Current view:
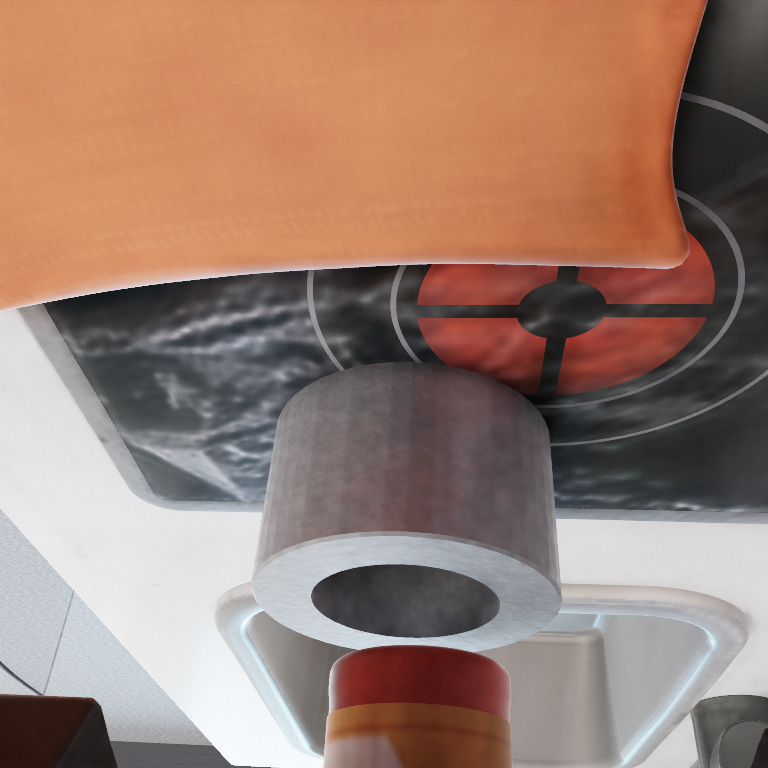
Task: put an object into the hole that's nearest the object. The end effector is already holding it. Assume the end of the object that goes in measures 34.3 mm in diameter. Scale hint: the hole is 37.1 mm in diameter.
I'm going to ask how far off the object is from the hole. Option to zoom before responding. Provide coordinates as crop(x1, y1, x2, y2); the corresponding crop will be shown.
crop(270, 408, 630, 768)
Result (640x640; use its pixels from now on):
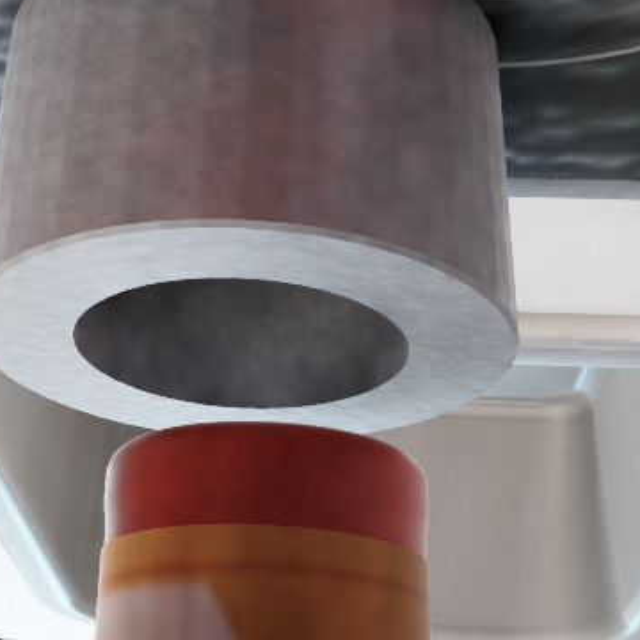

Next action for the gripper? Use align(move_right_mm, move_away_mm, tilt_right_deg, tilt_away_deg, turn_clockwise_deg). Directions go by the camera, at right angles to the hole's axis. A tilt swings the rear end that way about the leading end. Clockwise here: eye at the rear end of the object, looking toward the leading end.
align(-3.4, -3.7, 0, -3, 0)

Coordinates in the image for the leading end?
x=267, y=459

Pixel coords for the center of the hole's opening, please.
x=240, y=349

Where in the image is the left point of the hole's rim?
x=72, y=341

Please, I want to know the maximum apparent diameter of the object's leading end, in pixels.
311 px

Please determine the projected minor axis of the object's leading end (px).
86 px

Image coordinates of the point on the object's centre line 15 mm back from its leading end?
x=263, y=609

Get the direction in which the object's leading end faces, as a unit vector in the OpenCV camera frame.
[0.05, -0.83, 0.56]

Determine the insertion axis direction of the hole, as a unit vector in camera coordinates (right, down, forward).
[0.06, -0.80, 0.60]

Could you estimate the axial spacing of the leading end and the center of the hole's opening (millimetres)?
10.7 mm

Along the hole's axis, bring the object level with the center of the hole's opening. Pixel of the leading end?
x=270, y=363

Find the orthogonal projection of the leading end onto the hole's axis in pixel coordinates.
x=235, y=446
